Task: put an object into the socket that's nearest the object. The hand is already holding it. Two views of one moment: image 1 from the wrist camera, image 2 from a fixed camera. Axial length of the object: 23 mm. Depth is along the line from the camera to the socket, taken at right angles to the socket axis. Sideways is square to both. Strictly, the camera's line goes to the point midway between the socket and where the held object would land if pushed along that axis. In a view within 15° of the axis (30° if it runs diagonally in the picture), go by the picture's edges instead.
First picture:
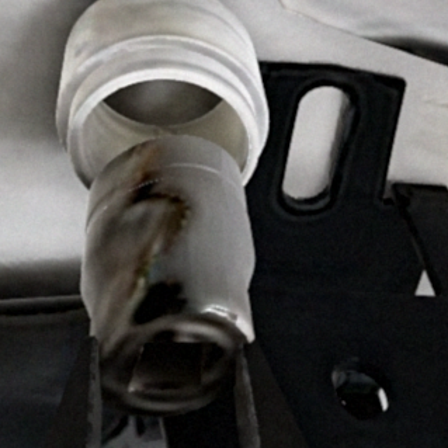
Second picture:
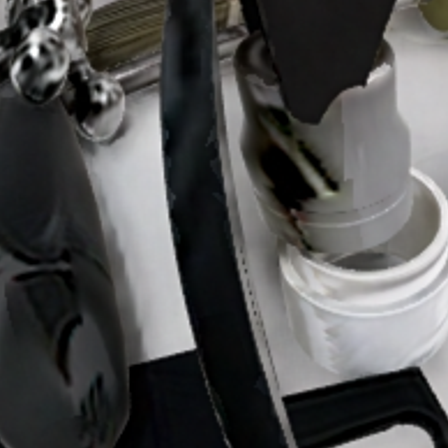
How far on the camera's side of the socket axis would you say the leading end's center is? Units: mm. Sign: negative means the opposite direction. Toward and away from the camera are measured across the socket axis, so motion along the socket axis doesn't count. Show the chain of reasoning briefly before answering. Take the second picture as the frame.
The second picture: leading end at x=334, y=204, socket at x=366, y=211
The first picture: leading end at x=162, y=193, socket at x=163, y=149
Let g be the gap along the axis, d the offset away from the second picture's camera, and s the offset to the right in the second picture
s ≈ -4.4 mm
In the second picture it looks 0.8 mm out along the axis: 0.74 g + 0.67 d + 0.02 s = 0.8
In the first picture it looks -0.4 mm across the axis (right is positive): -0.9 d + 0.43 s = -0.4
Solving: g = 2.7 mm, d = -1.7 mm
Final answer: +1.7

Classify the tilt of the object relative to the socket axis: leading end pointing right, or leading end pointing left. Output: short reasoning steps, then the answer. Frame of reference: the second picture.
Leading end at x=334, y=204
10 mm back along its center line: x=328, y=141
If it were straight, that would be at x=334, y=139
The difference has a component of 5.4 px left
At about 8.17 px/mm, that's 5.4 / 8.17 = 0.7 mm
Its back end leans asin(0.7 / 10) = 4° that way, so its leading end points right
Final answer: Right

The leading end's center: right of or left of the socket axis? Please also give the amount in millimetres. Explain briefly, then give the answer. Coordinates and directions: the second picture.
Leading end at x=334, y=204, socket at x=366, y=211
Gap along the axis ≈ 2.7 mm
Pushed straight in, it lands at x=334, y=219
Its miss has a component of 31.8 px left
Scale that way ≈ 7.28 px/mm
Offset = 31.8 / 7.28 = 4.4 mm
Final answer: 4.4 mm left

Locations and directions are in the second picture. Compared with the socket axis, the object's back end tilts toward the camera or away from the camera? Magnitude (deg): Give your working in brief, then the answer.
If it were straight, the object would be seen about 49° from end-on
It's seen about 48° from end-on
Its back end leans 49 - 48 = 1° toward the camera, so its leading end points away from the camera
Final answer: 1 deg toward

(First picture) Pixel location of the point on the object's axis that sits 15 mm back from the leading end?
x=167, y=294

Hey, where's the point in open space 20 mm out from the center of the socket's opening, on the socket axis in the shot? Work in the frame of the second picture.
x=373, y=80

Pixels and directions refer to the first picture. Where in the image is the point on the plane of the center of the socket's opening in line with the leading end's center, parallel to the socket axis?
x=162, y=179

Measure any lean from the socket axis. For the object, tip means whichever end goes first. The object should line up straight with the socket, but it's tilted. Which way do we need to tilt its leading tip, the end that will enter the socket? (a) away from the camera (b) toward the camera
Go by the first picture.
a
